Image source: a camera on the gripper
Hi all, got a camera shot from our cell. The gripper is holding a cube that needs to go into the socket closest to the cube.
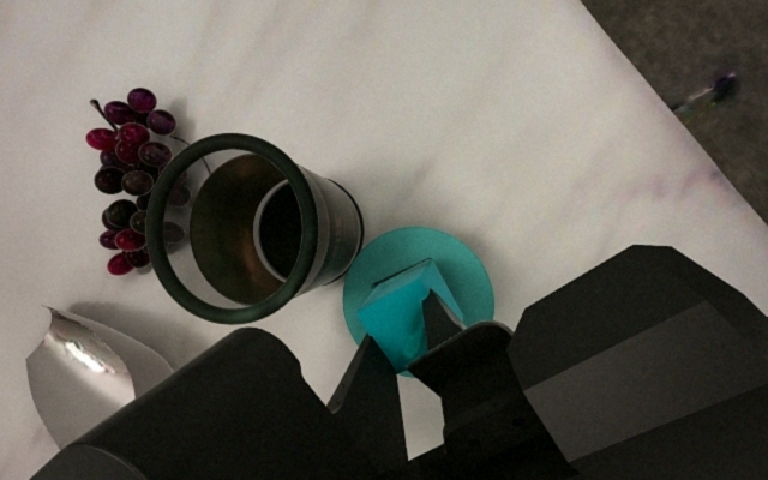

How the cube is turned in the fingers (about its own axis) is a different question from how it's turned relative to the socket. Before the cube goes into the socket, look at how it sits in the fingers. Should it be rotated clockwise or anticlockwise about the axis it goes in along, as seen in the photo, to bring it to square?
It should be rotated anticlockwise.
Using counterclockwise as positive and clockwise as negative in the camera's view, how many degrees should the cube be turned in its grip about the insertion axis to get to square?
+8.7°
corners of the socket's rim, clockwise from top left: (370, 284), (431, 256), (462, 321), (399, 347)
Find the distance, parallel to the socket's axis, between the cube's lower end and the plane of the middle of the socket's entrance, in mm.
Can't tell exactly when looking along the axis: roughly 0 to 13 mm. A look from the side would settle it.
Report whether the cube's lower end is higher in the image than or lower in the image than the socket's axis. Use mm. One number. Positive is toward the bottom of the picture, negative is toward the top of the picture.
-3
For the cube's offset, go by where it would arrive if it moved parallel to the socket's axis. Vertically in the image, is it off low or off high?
High
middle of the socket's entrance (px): (415, 302)
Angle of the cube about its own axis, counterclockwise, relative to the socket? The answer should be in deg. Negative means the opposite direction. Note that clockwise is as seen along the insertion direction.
3.0
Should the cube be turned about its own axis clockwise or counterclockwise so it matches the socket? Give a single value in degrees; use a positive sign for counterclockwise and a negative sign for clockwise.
-3.0
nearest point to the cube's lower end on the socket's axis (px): (413, 305)
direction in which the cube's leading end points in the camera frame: [0.30, -0.15, 0.94]
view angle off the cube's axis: 22.5 degrees
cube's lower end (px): (419, 300)
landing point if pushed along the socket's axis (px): (420, 298)
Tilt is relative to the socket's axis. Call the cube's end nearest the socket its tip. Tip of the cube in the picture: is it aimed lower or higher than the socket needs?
higher
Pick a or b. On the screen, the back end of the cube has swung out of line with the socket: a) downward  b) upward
a
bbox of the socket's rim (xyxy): [370, 256, 462, 347]
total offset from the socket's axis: 4 mm
